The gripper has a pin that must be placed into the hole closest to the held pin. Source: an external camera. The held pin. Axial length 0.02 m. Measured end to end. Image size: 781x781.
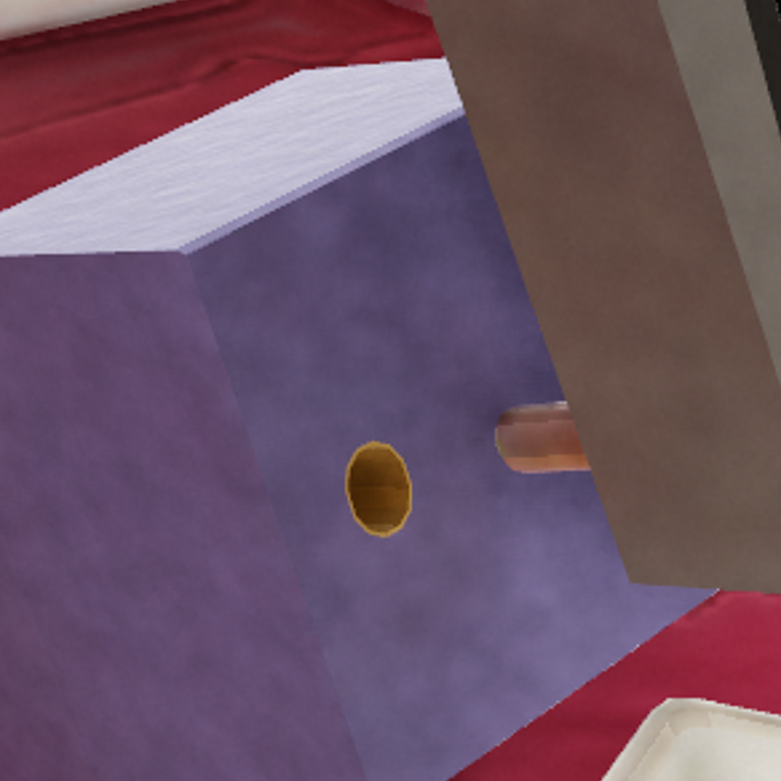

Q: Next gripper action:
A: Tilt the pin's tail end 4.8° toward the bottom of the picture and 2.9° to the far side, pivoting on its leading end. Move the pin 3 mm toward the bottom of the picture and 7 mm to the near side. Then slide it straight in.

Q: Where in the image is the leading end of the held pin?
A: (510, 440)

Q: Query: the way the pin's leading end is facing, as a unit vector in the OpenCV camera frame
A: [-0.72, 0.08, 0.68]

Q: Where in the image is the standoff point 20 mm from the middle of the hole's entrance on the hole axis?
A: (648, 499)

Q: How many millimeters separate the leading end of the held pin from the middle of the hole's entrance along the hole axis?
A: 2 mm

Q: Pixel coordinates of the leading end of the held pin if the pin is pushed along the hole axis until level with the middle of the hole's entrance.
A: (484, 440)
